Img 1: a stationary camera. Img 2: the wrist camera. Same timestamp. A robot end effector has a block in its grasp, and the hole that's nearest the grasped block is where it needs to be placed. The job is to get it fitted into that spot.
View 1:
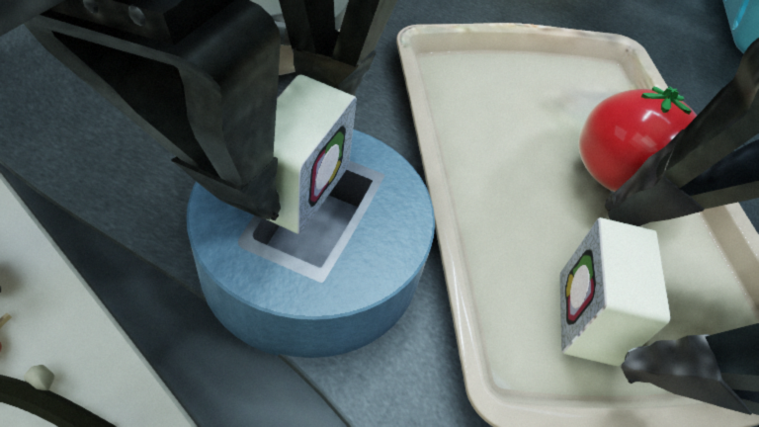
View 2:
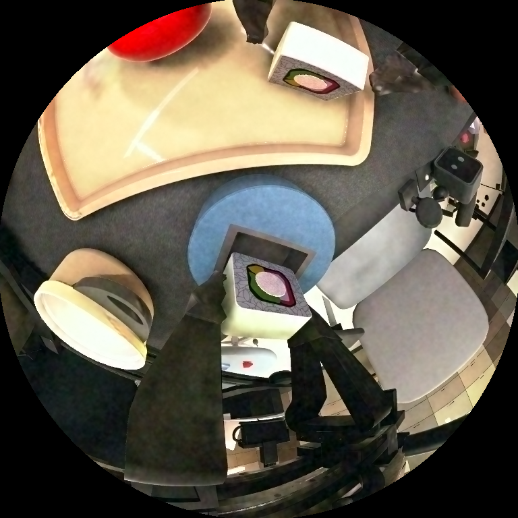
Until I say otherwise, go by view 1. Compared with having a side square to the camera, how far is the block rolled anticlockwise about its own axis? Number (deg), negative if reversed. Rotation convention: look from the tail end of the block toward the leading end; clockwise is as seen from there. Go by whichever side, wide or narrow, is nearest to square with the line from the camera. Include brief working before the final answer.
Across its leading end, its midline runs from (272, 177) to (325, 200)
Square to the camera, that would run from (268, 187) to (328, 189)
So it's rolled about 28° clockwise
So: -28

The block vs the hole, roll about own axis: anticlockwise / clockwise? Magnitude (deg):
Clockwise, 2°

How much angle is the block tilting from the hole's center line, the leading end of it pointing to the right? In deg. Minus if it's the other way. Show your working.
Leading end at (298, 188)
30 mm back along its center line: (300, 127)
If it were straight, that would be at (299, 127)
The difference has a component of 0.4 px to the right
At about 3.24 px/mm, that's 0.4 / 3.24 = 0.1 mm
Its tail end leans asin(0.1 / 30) = 0° that way
So: 0

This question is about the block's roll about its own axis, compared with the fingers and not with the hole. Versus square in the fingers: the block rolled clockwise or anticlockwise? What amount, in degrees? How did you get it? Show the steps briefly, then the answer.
Across its leading end, its midline runs from (272, 177) to (325, 200)
Square in the fingers, that would run from (273, 175) to (324, 202)
So it's rolled about 5° anticlockwise
So: Anticlockwise, 5°

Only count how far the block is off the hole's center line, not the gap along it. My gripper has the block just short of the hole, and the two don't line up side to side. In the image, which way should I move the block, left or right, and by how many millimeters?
Right, 5.7 mm

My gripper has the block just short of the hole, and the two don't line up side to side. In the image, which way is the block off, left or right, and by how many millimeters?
Left, 5.7 mm

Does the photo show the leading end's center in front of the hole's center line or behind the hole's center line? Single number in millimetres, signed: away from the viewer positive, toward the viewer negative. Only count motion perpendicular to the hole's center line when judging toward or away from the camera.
+6.2

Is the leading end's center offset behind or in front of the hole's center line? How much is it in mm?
Behind, 6.2 mm
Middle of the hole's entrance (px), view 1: (314, 207)
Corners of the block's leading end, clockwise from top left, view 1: (297, 145), (348, 167), (299, 237), (244, 211)
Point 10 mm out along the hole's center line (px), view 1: (315, 189)
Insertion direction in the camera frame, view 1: [-0.13, 0.60, 0.79]
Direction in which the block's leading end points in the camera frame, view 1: [-0.13, 0.60, 0.79]
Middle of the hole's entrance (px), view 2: (265, 262)
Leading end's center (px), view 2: (256, 274)
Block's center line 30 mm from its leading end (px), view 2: (265, 318)
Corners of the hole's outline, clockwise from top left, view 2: (237, 231), (309, 253), (286, 286), (221, 272)
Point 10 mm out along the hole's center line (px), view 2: (269, 274)
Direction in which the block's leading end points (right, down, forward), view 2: [-0.15, -0.59, 0.79]
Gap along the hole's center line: 2.3 mm
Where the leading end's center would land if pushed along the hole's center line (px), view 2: (255, 271)
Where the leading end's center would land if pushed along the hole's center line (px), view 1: (298, 192)

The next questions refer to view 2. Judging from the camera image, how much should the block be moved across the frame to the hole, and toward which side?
7.0 mm toward the right
